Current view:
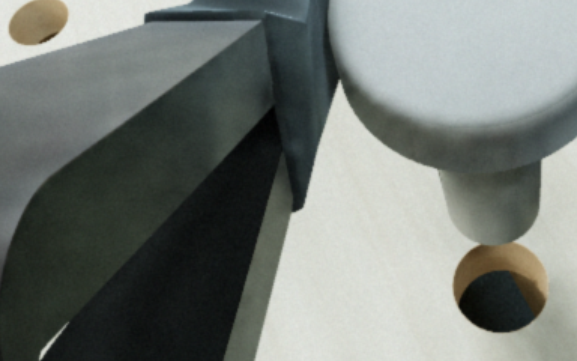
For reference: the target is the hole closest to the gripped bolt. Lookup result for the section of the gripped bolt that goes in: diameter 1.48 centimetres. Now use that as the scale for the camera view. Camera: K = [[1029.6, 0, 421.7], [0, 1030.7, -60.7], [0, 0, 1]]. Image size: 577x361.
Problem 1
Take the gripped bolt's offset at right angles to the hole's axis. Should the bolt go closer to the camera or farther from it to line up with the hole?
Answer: Closer
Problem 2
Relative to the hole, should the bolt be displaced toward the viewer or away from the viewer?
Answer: Toward the viewer
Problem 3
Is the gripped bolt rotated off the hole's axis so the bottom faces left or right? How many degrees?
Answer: 1 deg right
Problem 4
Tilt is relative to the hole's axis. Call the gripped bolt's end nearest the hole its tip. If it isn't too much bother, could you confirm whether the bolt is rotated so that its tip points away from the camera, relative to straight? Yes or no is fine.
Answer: Yes
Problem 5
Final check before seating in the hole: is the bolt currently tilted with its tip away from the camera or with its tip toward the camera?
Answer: It is tilted with its tip 3° away from the camera.
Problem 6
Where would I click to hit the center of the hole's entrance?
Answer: x=500, y=285
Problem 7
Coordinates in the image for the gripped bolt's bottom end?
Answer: x=493, y=201
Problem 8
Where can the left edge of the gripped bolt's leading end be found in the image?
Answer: x=446, y=204
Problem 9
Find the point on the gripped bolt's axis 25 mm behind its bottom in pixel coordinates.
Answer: x=485, y=123
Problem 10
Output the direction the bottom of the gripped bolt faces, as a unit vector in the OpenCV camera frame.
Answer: [0.10, 0.62, 0.78]
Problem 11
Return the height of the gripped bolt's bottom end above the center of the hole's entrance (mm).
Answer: 17.7
